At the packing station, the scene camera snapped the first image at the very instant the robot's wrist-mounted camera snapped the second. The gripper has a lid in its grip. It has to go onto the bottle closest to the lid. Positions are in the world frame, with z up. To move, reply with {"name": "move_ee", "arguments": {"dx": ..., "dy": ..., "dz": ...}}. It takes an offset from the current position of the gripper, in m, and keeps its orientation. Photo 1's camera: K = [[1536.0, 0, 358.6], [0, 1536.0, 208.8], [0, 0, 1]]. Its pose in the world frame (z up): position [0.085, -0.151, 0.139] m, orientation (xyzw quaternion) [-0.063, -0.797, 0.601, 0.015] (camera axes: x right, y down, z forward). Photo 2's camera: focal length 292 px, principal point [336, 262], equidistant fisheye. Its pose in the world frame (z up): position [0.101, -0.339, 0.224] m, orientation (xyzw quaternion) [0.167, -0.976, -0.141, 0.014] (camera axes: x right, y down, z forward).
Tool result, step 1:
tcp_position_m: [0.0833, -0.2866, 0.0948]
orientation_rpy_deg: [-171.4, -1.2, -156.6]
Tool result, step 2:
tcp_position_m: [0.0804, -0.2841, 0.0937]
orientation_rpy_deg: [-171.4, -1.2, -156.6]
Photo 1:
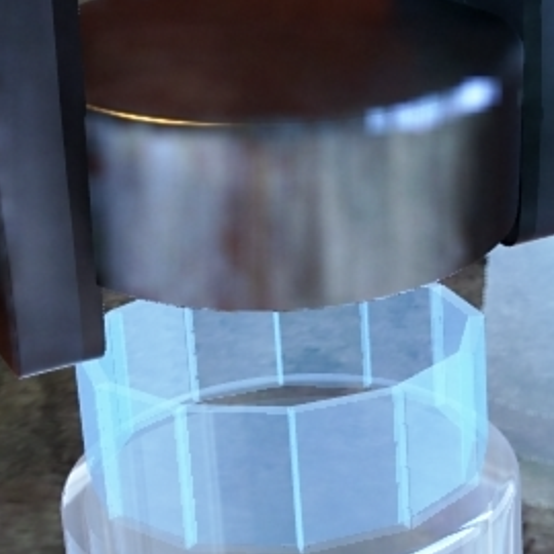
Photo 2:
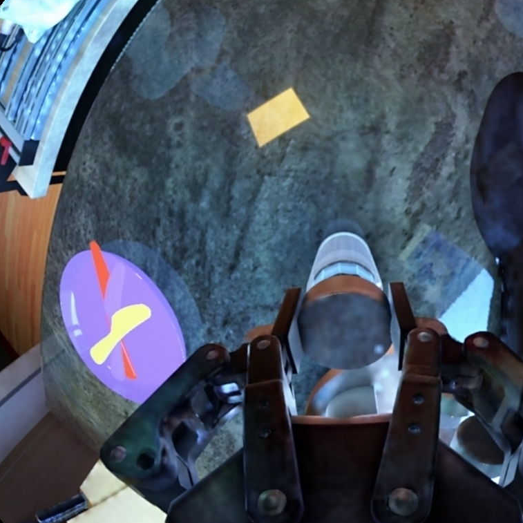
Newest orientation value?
[-171.4, -1.2, -156.6]
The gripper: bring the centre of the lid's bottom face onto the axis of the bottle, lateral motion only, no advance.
{"name": "move_ee", "arguments": {"dx": 0.0002, "dy": 0.0000, "dz": 0.0000}}
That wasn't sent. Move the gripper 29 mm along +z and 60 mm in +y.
{"name": "move_ee", "arguments": {"dx": 0.0000, "dy": 0.0600, "dz": 0.0290}}
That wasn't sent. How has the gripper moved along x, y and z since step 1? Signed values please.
[-0.0029, 0.0025, -0.0011]
